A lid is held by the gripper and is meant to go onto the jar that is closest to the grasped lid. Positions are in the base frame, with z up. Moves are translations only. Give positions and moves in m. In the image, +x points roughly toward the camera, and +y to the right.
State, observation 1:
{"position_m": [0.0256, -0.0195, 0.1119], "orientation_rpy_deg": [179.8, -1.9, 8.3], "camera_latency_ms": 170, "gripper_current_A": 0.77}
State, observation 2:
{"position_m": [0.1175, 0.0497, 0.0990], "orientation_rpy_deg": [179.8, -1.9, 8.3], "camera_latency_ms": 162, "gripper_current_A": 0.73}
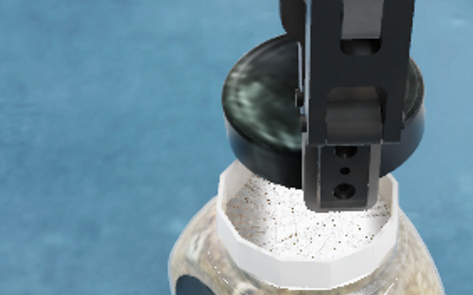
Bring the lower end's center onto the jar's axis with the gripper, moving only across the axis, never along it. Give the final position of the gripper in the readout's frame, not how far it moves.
[0.1445, 0.0457, 0.0990]

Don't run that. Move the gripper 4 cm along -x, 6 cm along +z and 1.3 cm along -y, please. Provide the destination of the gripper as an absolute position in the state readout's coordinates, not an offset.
[0.0775, 0.0367, 0.1590]
